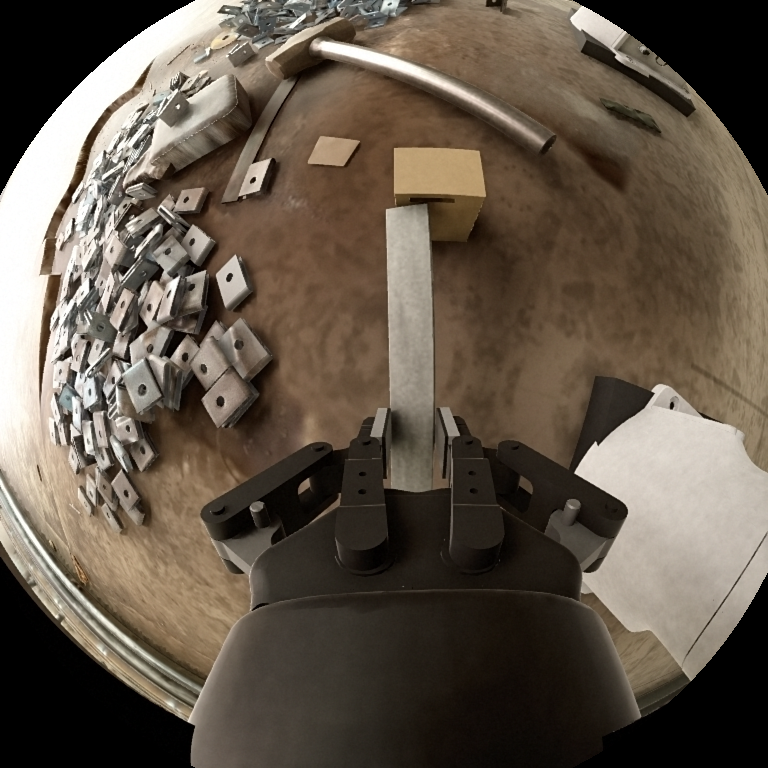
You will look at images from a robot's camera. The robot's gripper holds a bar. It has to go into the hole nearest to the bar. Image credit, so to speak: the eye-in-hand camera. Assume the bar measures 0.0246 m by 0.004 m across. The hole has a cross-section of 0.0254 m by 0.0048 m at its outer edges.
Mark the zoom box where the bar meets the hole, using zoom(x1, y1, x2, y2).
zoom(340, 160, 510, 330)
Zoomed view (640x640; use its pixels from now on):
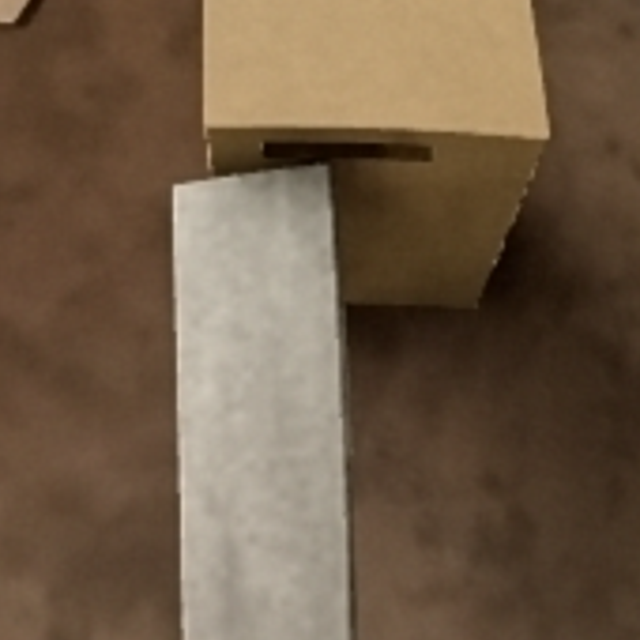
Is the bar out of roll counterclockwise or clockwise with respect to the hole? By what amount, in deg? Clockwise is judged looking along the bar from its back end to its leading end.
Counterclockwise, 14.8°
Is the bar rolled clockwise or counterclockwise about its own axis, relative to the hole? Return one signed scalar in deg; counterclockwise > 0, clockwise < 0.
14.8
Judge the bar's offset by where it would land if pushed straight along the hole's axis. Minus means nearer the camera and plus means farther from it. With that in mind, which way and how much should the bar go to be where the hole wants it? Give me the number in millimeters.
-5.3 mm
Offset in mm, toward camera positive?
-5.3 mm
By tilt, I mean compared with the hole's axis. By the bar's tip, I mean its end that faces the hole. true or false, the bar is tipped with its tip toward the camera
true
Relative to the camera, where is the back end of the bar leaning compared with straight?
Away from the camera
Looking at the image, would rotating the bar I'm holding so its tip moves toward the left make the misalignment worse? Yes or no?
Yes
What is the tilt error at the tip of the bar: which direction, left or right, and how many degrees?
Left, 1.5°
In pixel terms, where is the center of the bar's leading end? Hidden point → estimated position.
[253, 177]
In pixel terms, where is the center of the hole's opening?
[349, 150]
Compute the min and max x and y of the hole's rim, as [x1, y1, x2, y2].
[261, 141, 438, 162]
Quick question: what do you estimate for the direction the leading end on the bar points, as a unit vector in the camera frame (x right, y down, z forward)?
[-0.02, -0.99, -0.12]
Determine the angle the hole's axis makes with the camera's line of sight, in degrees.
58.3°
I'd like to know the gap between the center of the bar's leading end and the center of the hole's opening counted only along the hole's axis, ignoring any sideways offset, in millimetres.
1.6 mm
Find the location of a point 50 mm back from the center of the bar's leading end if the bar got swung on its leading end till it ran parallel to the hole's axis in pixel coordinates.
[255, 487]
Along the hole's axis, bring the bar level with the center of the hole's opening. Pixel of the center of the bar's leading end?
[253, 168]
